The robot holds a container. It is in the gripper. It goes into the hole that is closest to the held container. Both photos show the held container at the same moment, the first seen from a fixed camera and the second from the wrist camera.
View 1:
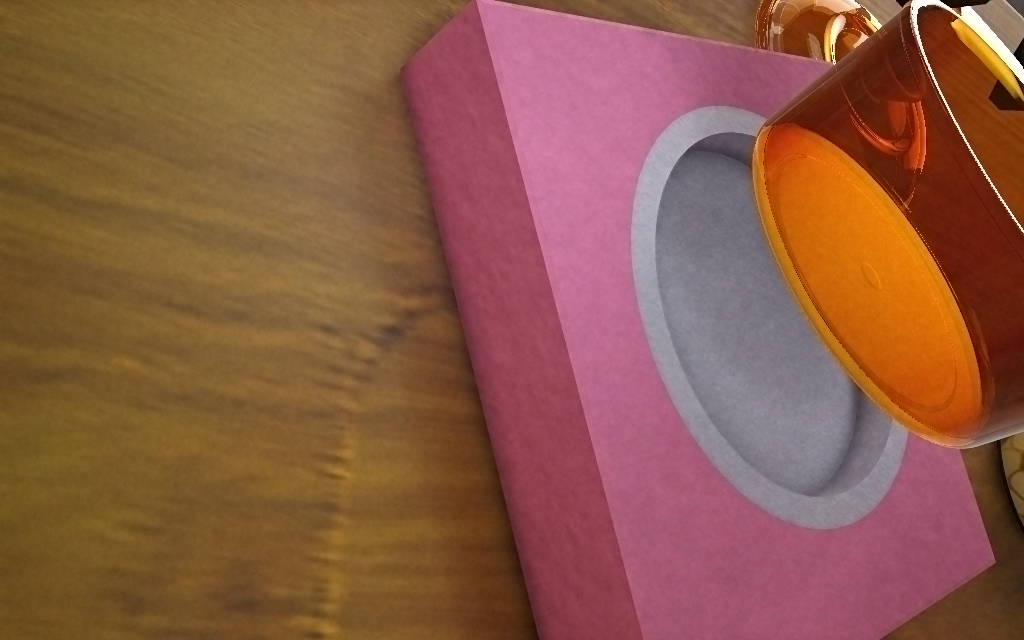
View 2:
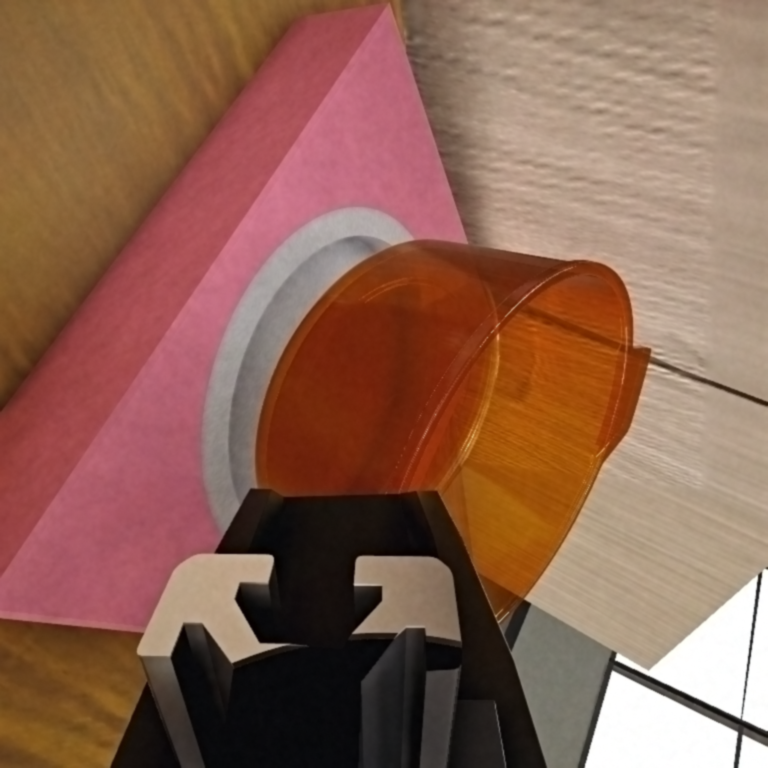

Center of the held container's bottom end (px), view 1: [868, 276]
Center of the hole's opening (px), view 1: [788, 306]
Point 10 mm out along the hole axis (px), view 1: [826, 293]
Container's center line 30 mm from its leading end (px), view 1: [1004, 202]
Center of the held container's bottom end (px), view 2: [393, 406]
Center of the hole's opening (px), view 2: [351, 396]
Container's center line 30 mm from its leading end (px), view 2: [495, 459]
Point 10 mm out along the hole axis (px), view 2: [382, 406]
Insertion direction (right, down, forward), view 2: [-0.83, -0.24, 0.50]
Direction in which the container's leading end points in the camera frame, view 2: [-0.70, -0.34, 0.63]
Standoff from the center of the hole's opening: 16.8 mm
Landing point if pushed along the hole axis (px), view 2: [339, 389]
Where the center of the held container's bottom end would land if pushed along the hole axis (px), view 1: [802, 299]

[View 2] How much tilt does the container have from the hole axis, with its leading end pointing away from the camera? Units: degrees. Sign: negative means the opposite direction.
9

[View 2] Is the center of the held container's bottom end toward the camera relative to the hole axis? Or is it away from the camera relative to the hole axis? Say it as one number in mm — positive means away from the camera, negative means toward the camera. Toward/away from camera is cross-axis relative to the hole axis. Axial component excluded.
-6.6

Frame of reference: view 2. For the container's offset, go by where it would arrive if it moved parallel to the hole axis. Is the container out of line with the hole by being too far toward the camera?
Yes

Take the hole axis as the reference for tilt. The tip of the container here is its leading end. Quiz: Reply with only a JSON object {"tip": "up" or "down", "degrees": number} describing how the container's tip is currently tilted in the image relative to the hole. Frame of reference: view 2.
{"tip": "up", "degrees": 8}

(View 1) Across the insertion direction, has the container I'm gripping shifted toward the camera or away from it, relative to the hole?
It has shifted away from the camera.

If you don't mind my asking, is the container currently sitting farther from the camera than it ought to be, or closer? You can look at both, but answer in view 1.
farther
